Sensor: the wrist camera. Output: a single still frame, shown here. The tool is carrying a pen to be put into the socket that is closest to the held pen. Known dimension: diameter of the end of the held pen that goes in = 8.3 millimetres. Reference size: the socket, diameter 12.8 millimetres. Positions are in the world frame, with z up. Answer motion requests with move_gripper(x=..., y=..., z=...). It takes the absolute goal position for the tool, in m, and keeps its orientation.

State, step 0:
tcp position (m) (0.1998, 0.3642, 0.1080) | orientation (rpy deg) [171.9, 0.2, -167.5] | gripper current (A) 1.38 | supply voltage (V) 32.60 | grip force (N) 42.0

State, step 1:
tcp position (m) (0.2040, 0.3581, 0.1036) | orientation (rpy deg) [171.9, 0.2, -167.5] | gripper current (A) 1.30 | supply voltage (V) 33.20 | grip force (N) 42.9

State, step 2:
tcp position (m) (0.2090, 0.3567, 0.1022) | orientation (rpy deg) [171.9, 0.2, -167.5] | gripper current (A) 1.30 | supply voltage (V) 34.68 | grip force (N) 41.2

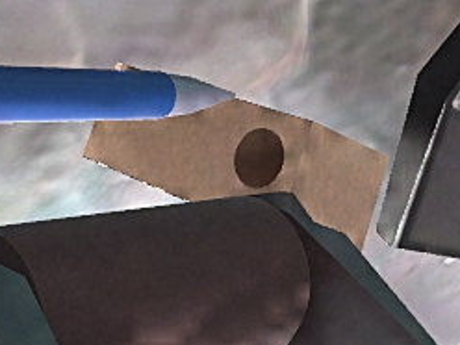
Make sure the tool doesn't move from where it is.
move_gripper(x=0.2090, y=0.3567, z=0.1022)

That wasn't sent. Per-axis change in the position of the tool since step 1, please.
(0.0050, -0.0014, -0.0014)
